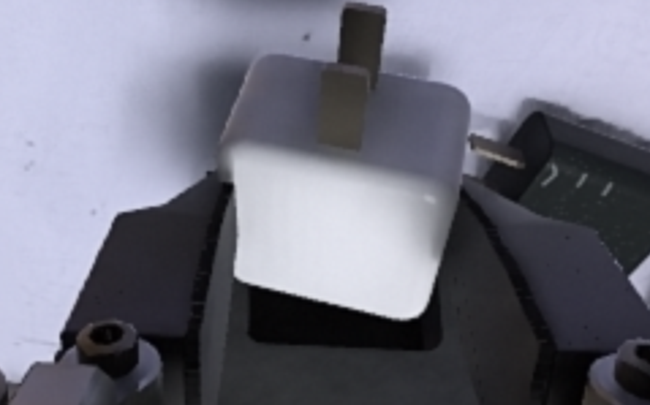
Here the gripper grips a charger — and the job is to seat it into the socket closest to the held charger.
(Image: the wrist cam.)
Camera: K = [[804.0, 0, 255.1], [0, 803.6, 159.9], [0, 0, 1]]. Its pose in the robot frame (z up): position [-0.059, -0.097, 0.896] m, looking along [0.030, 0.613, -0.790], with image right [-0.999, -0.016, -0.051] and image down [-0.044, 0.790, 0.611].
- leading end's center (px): [333, 253]
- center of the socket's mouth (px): [343, 286]
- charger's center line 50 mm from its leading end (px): [354, 50]
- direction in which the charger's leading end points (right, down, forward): [0.02, 0.63, 0.78]
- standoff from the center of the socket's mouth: 12.4 mm
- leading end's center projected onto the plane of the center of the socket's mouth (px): [328, 283]

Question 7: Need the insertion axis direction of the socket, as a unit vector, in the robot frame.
[0.00, 0.95, -0.31]

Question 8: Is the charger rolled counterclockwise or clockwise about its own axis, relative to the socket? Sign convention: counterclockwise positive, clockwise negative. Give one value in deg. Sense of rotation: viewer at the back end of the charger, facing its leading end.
-13

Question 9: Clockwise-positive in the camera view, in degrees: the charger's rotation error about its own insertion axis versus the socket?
13°

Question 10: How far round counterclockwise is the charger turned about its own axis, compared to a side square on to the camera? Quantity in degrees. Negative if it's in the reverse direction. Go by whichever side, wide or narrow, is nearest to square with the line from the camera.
-8

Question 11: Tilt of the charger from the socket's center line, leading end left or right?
right

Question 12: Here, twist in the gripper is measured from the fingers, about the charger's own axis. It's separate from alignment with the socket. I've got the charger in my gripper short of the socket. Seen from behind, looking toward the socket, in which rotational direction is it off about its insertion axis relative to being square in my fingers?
Clockwise

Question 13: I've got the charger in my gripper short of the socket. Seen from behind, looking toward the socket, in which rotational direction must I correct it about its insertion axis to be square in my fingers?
Counter-clockwise

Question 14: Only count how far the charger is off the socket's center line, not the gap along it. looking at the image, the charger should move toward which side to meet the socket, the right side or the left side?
the right side

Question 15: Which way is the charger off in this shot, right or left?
It's off to the left.

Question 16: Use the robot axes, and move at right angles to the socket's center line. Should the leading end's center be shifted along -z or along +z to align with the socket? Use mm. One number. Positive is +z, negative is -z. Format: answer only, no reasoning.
0.6

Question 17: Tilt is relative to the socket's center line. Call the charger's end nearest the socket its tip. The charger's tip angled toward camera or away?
toward

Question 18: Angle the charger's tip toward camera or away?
away

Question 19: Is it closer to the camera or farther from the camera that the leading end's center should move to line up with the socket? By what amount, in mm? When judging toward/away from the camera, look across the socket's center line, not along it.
closer, 0.1 mm

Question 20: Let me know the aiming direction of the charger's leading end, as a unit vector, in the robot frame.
[-0.02, 0.97, -0.23]
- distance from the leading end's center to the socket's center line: 3.0 mm
